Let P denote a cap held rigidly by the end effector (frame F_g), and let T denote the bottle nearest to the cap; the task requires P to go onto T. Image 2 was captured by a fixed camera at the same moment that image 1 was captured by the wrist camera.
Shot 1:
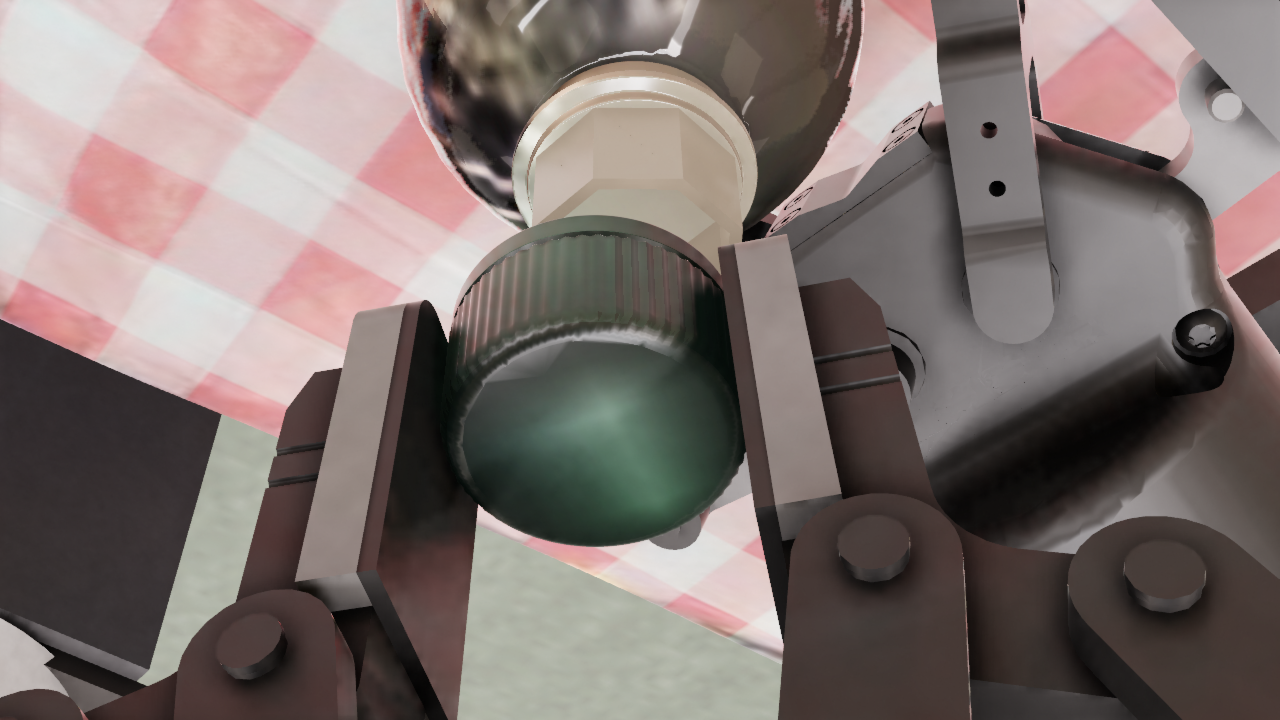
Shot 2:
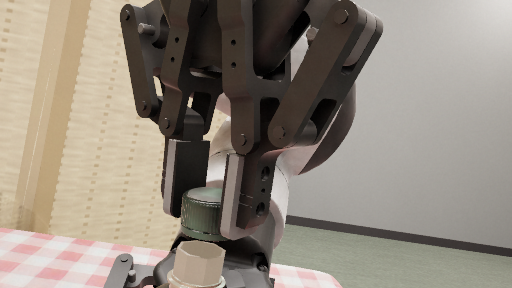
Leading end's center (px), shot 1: (595,334)
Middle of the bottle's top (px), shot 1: (636,262)
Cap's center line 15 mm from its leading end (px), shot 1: (595,428)
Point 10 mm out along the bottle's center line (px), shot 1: (637,323)
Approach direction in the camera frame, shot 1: [-0.01, -0.68, 0.73]
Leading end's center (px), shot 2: (211,229)
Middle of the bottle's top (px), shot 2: (201,249)
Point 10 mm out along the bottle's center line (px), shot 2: (205,229)
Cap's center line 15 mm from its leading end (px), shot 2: (213,199)
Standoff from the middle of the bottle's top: 11.6 mm
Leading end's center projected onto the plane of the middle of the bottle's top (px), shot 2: (207,252)
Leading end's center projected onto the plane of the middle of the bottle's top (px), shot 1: (596,264)

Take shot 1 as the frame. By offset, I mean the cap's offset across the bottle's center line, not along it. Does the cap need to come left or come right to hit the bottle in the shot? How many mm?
Right, 4.4 mm

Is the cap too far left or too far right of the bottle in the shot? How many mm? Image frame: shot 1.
Left, 4.4 mm

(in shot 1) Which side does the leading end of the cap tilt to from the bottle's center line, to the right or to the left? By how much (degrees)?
0°

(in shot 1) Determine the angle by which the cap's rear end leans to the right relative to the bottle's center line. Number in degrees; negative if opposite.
0

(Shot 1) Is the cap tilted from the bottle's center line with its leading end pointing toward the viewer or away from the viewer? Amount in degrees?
Away, 5°

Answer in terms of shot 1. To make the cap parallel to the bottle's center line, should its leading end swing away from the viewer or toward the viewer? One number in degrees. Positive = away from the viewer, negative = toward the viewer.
-5
